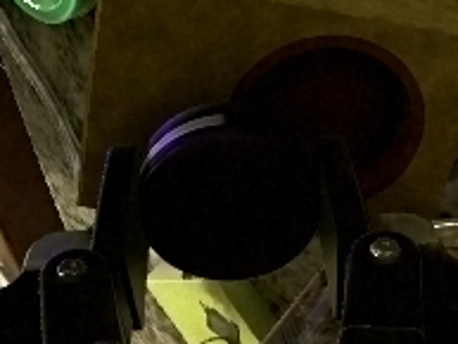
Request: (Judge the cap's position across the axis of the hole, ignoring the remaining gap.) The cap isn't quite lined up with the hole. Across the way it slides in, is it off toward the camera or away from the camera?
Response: away

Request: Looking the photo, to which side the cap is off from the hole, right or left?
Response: Left

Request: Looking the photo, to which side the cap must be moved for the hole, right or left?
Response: Right

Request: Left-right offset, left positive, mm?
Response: 24.1 mm
